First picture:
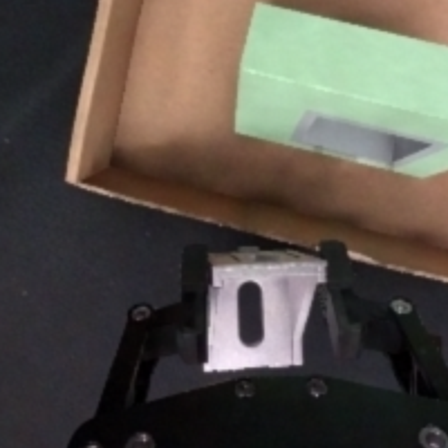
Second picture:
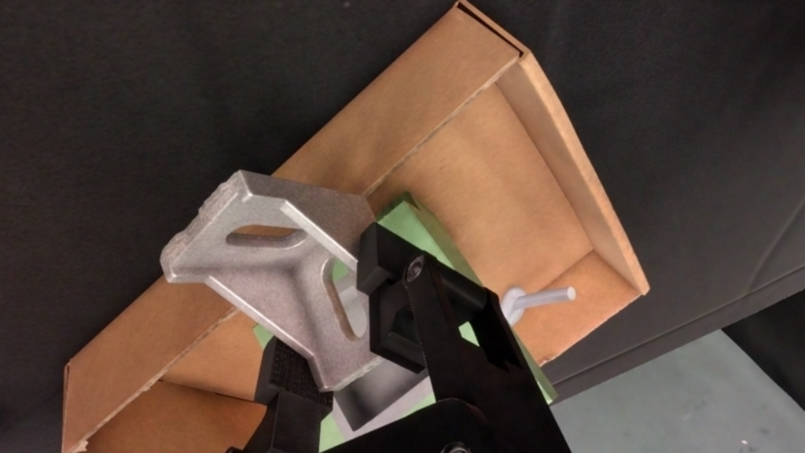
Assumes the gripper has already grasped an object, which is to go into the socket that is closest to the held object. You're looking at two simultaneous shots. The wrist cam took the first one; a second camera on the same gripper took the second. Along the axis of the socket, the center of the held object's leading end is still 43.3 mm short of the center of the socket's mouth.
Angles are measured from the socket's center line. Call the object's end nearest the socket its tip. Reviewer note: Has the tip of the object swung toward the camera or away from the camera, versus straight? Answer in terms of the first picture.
The tip has swung 6° toward the camera.

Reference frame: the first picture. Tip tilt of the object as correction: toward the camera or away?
As correction, the tip should be tilted 6° away from the camera.

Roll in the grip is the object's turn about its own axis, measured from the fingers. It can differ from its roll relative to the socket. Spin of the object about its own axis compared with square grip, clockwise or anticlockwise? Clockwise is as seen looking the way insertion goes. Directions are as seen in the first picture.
Clockwise

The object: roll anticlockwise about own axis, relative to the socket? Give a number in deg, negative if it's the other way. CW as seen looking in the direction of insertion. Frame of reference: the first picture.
-8

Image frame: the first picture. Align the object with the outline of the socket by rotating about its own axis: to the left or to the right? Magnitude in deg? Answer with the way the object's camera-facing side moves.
Left, 8°

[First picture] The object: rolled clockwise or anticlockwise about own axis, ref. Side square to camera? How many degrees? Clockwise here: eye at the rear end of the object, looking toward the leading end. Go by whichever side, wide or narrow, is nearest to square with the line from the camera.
Clockwise, 11°
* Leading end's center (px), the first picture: [256, 250]
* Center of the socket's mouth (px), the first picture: [358, 142]
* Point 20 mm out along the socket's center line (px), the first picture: [346, 199]
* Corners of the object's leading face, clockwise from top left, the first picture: [236, 246], [258, 245], [280, 254], [255, 255]
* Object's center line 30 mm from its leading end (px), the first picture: [260, 344]
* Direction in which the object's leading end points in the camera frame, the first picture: [-0.03, -0.99, 0.12]
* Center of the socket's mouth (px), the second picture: [361, 348]
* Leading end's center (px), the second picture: [355, 288]
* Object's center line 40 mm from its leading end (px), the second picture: [223, 291]
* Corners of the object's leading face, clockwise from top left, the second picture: [324, 242], [342, 227], [390, 340], [370, 354]
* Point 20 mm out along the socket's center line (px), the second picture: [332, 349]
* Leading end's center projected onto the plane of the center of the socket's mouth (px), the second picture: [414, 301]
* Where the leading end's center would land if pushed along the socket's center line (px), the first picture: [285, 126]

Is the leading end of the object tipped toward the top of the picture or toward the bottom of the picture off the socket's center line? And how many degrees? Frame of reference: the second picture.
Up, 7°

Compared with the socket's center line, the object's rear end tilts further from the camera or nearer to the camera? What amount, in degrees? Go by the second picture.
Further, 15°

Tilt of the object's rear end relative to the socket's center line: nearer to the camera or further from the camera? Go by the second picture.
Further
